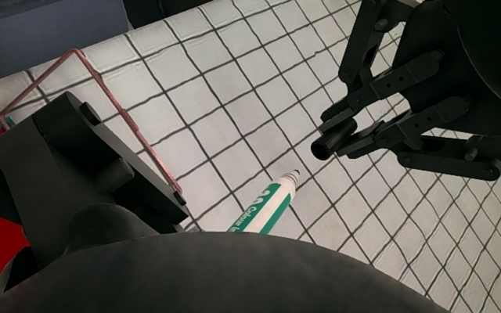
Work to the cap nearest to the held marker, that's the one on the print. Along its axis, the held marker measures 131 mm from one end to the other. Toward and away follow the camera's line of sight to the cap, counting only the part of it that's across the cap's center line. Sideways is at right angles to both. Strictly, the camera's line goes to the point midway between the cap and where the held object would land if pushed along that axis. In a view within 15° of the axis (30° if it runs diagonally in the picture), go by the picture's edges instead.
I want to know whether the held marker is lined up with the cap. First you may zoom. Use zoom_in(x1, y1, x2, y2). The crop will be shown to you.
zoom_in(260, 110, 360, 210)
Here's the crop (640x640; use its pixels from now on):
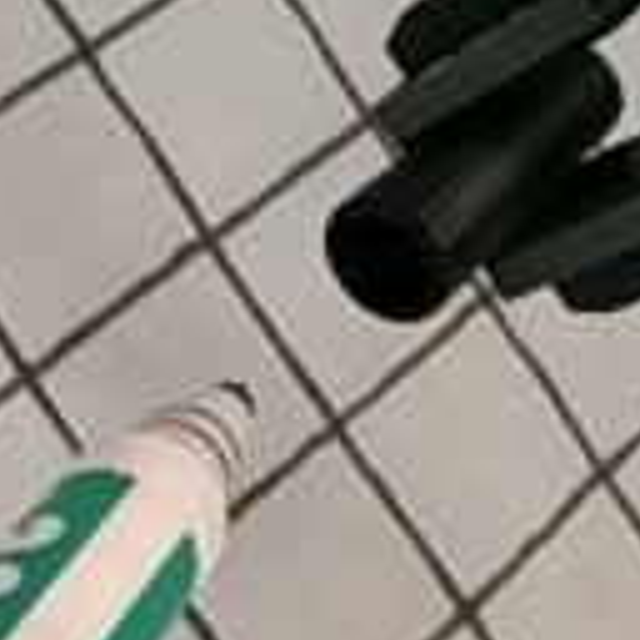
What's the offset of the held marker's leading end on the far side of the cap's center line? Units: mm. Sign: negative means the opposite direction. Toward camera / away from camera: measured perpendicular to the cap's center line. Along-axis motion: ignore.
-4.8
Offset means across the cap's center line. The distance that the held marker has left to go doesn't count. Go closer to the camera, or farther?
Farther.
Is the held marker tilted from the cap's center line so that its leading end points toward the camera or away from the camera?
Away
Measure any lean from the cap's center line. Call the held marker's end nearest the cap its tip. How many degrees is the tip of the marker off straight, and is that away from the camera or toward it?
23°, away from the camera
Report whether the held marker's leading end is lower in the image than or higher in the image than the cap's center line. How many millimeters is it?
Higher, 0.1 mm
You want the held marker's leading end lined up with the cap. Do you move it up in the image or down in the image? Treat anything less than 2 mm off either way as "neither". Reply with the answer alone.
neither
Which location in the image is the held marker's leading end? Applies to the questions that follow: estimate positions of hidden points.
[242, 390]
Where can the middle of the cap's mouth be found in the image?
[382, 263]
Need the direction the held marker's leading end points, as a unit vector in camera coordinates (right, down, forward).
[0.39, -0.32, 0.86]
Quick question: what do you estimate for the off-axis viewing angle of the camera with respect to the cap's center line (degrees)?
46°
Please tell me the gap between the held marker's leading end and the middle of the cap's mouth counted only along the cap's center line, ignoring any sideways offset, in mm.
31.6 mm
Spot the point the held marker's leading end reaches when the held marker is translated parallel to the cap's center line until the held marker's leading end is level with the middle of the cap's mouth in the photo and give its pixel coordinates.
[404, 242]
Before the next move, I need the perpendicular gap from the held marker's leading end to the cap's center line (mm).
4.8 mm
